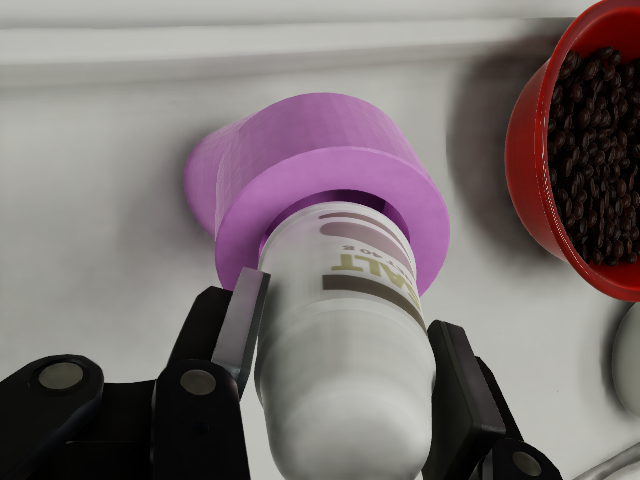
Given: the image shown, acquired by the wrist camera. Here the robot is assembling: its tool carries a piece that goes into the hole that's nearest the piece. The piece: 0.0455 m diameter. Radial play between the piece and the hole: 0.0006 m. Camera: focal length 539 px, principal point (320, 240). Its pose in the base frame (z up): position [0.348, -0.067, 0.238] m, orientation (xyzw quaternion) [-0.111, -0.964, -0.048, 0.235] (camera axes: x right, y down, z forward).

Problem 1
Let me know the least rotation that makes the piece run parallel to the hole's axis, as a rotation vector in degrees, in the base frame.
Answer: [-13, -5, 9]
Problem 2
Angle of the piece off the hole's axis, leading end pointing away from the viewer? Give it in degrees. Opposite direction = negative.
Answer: 16
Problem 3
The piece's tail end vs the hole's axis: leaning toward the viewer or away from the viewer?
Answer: Toward
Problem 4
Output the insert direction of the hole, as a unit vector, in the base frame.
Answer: [-0.37, -0.48, -0.80]
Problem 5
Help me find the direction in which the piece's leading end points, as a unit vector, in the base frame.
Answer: [-0.49, -0.22, -0.84]
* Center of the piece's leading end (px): (336, 275)
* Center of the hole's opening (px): (335, 255)
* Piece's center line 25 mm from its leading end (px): (340, 319)
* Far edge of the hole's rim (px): (349, 308)
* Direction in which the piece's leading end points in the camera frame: [-0.01, -0.37, 0.93]
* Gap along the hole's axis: 9.7 mm
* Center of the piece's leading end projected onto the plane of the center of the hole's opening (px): (331, 255)
